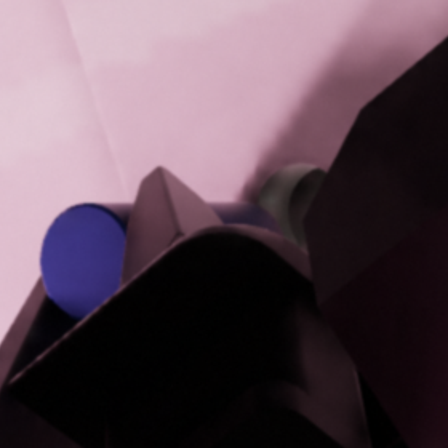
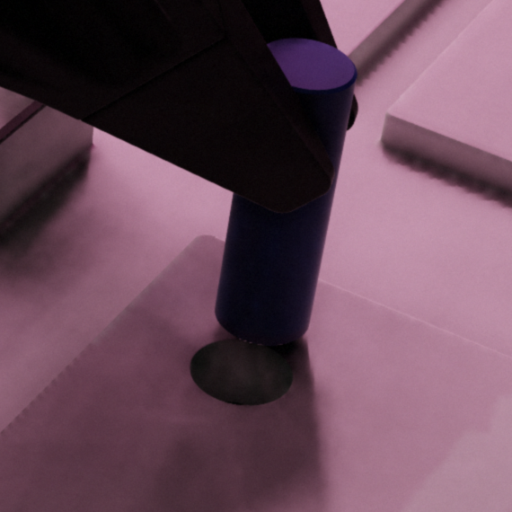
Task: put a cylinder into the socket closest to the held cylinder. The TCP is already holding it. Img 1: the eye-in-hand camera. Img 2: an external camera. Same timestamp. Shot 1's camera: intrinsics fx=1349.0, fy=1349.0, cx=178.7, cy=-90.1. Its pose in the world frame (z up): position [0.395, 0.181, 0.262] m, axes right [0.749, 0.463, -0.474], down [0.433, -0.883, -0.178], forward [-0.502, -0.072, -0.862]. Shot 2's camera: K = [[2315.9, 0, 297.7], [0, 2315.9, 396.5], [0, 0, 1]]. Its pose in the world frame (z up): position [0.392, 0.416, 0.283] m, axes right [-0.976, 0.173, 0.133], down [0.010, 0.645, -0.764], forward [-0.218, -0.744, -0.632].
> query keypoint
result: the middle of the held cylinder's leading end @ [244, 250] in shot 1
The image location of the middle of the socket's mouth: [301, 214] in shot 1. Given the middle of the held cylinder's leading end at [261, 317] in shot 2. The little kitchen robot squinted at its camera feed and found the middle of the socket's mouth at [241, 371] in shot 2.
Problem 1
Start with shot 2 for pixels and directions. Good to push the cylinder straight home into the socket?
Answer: No. Move the cylinder 2 mm left and 11 mm toward the camera. Then push it straight in.
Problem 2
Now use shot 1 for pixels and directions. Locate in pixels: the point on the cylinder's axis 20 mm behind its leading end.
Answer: [186, 254]
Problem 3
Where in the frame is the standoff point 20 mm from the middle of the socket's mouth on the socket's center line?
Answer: [250, 216]
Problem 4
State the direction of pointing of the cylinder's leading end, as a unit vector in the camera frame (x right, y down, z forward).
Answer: [0.49, 0.18, 0.85]
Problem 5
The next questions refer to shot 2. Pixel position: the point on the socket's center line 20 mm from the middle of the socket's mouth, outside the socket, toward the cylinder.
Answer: [256, 274]
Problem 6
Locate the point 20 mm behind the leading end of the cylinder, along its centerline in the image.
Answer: [279, 219]
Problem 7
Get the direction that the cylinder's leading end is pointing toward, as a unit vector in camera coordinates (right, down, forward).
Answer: [-0.15, 0.77, 0.62]
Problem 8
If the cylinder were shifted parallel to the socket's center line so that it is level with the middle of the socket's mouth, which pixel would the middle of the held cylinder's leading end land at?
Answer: [259, 334]
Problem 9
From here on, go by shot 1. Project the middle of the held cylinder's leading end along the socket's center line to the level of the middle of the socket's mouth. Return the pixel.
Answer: [253, 249]
